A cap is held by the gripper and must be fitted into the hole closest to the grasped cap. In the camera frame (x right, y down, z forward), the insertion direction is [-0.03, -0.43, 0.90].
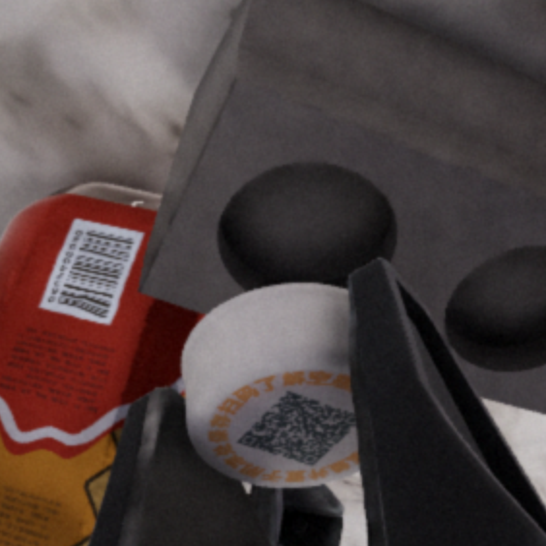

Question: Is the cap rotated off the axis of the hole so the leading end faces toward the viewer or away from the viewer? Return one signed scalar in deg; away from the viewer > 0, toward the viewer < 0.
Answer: -6
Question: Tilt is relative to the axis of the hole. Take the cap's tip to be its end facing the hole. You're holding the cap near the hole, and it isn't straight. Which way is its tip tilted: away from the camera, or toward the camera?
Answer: toward
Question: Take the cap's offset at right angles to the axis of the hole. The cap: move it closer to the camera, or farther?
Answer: Farther
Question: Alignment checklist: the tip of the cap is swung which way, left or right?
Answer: left
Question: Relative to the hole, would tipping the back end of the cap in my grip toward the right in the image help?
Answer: No
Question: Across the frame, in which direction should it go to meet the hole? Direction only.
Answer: right
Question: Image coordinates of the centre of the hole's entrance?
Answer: (307, 239)
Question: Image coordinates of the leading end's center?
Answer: (291, 360)
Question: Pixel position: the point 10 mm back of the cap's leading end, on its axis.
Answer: (298, 415)
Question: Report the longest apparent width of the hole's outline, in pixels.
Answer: 180 px
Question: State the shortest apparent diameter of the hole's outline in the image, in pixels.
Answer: 146 px
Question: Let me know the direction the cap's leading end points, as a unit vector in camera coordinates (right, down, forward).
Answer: [-0.10, -0.51, 0.85]
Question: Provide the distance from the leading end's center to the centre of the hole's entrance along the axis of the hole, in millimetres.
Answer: 35.7 mm
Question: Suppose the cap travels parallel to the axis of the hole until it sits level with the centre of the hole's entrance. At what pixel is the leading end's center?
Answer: (286, 218)
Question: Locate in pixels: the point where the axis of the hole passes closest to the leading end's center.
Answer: (317, 382)
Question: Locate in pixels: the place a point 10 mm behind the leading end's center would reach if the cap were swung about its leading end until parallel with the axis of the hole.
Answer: (293, 410)
